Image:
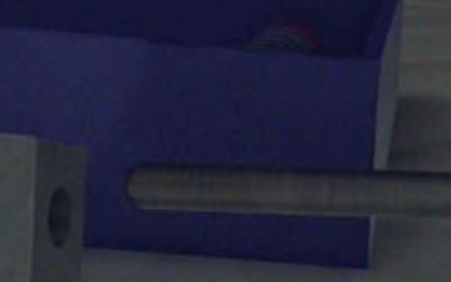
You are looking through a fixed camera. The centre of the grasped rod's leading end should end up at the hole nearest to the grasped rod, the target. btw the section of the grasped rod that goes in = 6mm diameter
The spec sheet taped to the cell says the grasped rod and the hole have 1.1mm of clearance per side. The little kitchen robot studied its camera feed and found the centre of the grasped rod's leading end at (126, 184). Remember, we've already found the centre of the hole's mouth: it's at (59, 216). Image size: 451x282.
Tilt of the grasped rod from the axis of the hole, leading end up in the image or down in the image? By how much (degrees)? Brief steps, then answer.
Leading end at (126, 184)
30 mm back along its center line: (359, 192)
If it were straight, that would be at (358, 205)
The difference has a component of 12.5 px up in the image
At about 7.89 px/mm, that's 12.5 / 7.89 = 1.6 mm
Its back end leans asin(1.6 / 30) = 3° that way, so its leading end points down in the image
Answer: Down, 3 degrees
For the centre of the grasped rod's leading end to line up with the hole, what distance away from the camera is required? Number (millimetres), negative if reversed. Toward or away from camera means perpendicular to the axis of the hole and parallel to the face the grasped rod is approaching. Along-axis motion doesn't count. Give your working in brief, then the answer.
Leading end at (126, 184), hole at (59, 216)
Gap along the axis ≈ 9.3 mm
Pushed straight in, it lands at (54, 178)
Its miss has a component of 6.8 px closer to the camera
Scale that way ≈ 2.89 px/mm
Offset = 6.8 / 2.89 = 2.4 mm
Answer: +2.4
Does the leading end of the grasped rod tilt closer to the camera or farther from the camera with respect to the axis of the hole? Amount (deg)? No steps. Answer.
0 degrees
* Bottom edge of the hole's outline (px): (58, 247)
